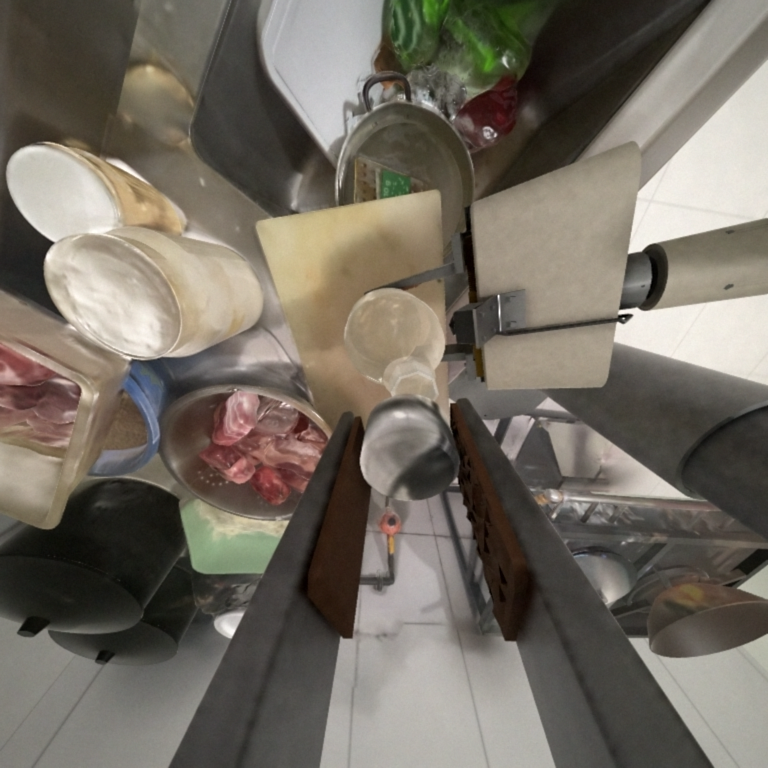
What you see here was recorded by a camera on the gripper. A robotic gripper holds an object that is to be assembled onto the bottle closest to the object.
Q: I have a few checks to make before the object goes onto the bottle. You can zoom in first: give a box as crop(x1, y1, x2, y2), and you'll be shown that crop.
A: crop(320, 330, 500, 510)
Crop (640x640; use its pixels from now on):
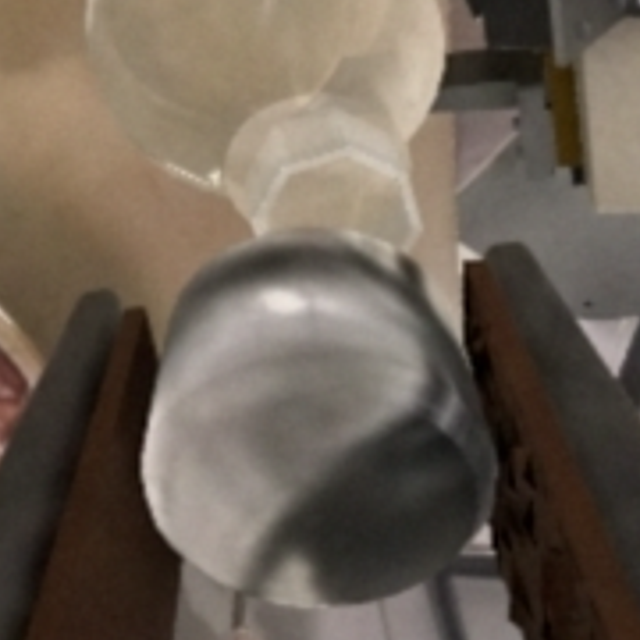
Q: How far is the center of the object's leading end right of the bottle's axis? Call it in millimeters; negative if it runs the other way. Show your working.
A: Leading end at (310, 350), bottle at (338, 227)
Gap along the axis ≈ 34.9 mm
Pushed straight on, it lands at (281, 202)
Its miss has a component of 49.2 px left
Scale that way ≈ 7.07 px/mm
Offset = 49.2 / 7.07 = 7.0 mm
Answer: -7.0
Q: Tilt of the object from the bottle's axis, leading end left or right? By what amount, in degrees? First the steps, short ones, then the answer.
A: Leading end at (310, 350)
20 mm back along its center line: (318, 509)
If it were straight, that would be at (339, 495)
The difference has a component of 24.2 px left
At about 12.18 px/mm, that's 24.2 / 12.18 = 2.0 mm
Its tail end leans asin(2.0 / 20) = 6° that way, so its leading end points right
Answer: 6° right
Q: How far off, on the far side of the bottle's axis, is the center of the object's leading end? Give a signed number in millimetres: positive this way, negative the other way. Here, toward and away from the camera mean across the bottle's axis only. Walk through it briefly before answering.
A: Leading end at (310, 350), bottle at (338, 227)
Gap along the axis ≈ 34.9 mm
Pushed straight on, it lands at (281, 202)
Its miss has a component of 37.7 px toward the camera
Scale that way ≈ 6.25 px/mm
Offset = 37.7 / 6.25 = 6.0 mm
Answer: -6.0
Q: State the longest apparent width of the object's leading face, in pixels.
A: 292
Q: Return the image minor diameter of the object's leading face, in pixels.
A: 227
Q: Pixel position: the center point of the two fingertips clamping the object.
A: (312, 383)
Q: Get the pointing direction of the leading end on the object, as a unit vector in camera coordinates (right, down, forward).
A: [0.05, -0.49, 0.87]
